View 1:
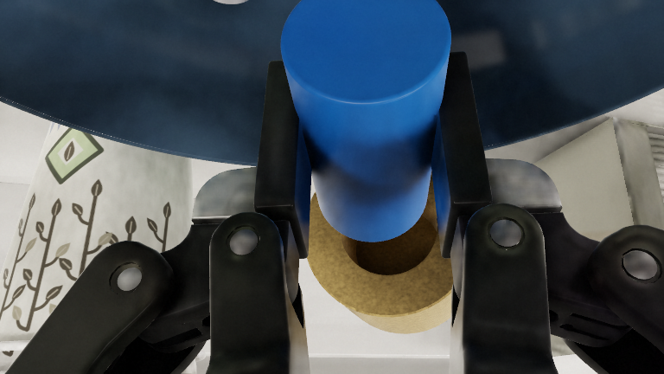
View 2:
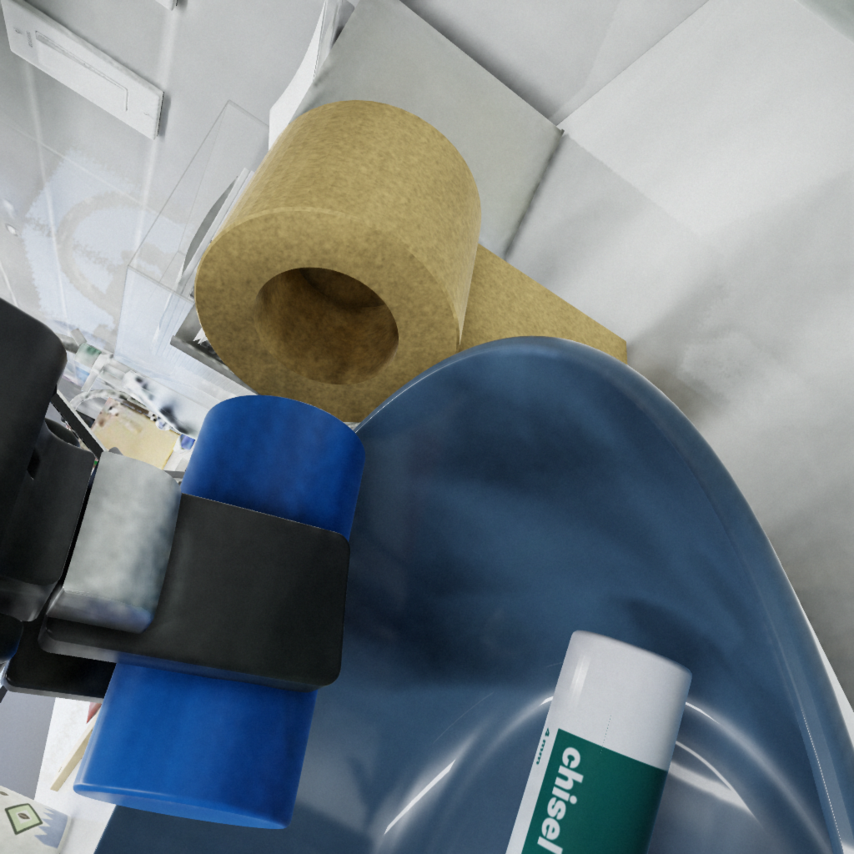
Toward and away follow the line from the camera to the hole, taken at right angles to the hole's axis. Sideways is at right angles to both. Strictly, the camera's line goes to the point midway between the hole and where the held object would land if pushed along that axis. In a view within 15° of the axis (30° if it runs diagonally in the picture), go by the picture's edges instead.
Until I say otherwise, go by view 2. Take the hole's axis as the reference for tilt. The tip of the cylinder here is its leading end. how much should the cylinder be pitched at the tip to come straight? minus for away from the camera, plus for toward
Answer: -9°

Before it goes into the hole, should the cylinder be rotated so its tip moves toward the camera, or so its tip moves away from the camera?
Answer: It should be rotated so its tip moves away from the camera.

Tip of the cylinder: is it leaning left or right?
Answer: Left.

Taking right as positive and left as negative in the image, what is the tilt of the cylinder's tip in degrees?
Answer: -4°
